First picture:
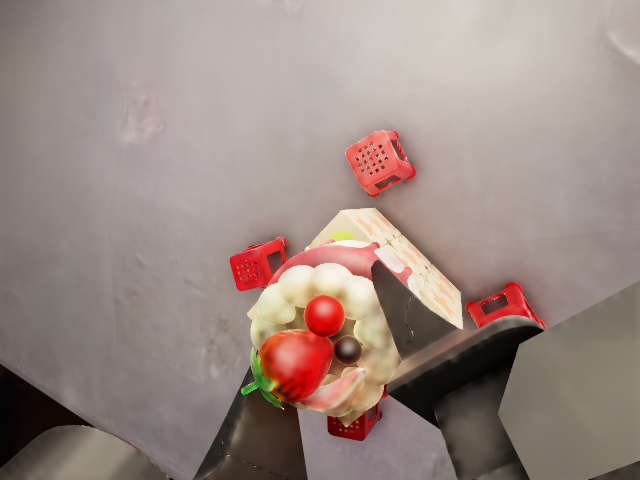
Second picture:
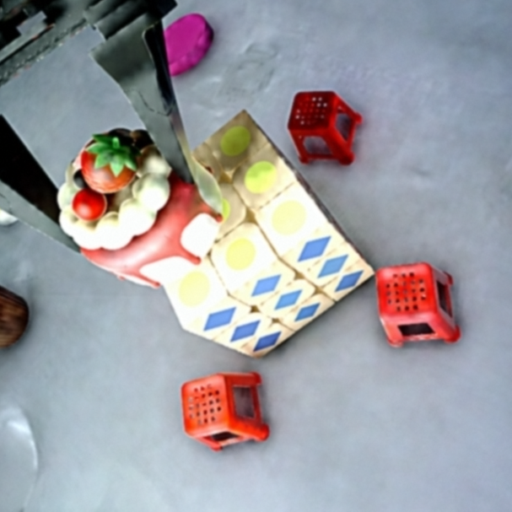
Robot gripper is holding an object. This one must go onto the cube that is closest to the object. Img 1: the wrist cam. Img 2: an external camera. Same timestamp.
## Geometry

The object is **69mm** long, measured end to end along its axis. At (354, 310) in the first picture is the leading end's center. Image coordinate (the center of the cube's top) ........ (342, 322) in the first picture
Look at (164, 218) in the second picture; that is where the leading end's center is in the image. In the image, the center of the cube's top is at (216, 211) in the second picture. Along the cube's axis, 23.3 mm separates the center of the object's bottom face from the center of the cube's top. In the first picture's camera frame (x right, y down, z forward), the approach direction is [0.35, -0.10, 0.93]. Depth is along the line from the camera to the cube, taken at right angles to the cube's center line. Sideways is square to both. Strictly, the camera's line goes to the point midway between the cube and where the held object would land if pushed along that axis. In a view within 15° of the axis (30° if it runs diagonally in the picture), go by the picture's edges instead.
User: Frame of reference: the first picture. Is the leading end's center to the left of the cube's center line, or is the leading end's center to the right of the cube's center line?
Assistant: Right
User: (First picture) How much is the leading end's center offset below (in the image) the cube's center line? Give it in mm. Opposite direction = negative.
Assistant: -15
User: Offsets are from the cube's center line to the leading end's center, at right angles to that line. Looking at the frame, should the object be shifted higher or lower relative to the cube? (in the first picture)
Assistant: Lower
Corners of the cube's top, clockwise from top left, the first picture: (340, 208), (464, 333), (344, 429), (244, 313)
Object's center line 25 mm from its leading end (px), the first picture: (338, 327)
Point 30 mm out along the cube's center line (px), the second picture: (186, 188)
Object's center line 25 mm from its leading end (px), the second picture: (134, 199)
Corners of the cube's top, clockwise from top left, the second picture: (124, 203), (245, 106), (328, 221), (182, 330)
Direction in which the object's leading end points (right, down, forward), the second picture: [0.44, 0.40, 0.80]
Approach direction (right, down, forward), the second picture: [0.44, 0.40, 0.81]
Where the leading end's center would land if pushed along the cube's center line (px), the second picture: (188, 234)
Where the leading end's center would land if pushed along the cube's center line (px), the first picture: (365, 298)
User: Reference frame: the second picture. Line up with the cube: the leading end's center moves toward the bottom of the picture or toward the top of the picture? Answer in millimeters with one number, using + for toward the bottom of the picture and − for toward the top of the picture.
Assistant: -18
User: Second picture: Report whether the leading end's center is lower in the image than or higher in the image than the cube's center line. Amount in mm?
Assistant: Lower, 18 mm
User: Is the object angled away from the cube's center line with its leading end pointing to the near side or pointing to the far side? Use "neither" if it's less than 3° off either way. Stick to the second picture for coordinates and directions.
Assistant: neither
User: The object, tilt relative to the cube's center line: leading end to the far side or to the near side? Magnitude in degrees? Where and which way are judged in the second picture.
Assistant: Near side, 0.1°
